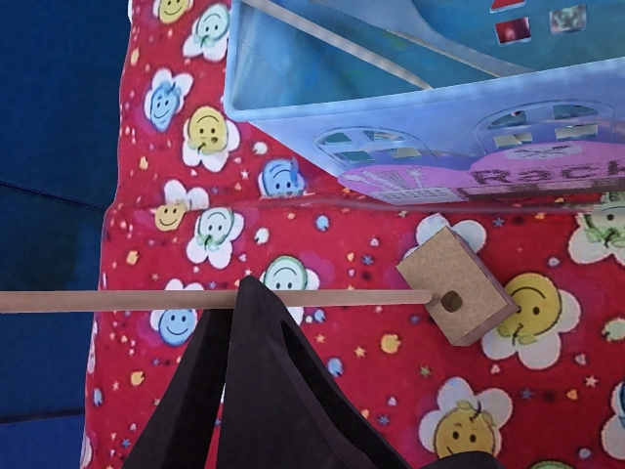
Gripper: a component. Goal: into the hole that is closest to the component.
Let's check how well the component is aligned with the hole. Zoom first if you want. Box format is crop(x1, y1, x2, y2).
crop(370, 240, 480, 350)
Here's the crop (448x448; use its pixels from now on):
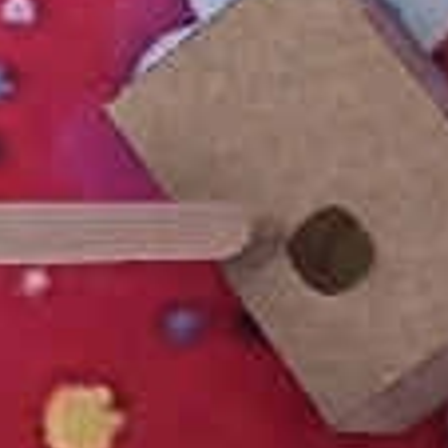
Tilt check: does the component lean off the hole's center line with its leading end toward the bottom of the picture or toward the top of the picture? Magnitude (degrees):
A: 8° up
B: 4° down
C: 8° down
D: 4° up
A
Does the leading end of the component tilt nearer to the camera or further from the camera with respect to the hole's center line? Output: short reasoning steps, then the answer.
If it were straight, the component would be seen about 18° from end-on
It's seen about 29° from end-on
Its rear end leans 29 - 18 = 11° further from the camera, so its leading end points nearer to the camera
=> nearer
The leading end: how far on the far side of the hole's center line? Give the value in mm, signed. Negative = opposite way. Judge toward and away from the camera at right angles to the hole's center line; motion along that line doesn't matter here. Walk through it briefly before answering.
Leading end at (230, 230), hole at (330, 250)
Gap along the axis ≈ 11.4 mm
Pushed straight in, it lands at (264, 240)
Its miss has a component of 66.4 px further from the camera
Scale that way ≈ 9.78 px/mm
Offset = 66.4 / 9.78 = 6.8 mm
=> 6.8
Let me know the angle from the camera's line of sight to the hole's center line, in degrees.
16°
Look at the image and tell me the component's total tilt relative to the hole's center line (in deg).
13°
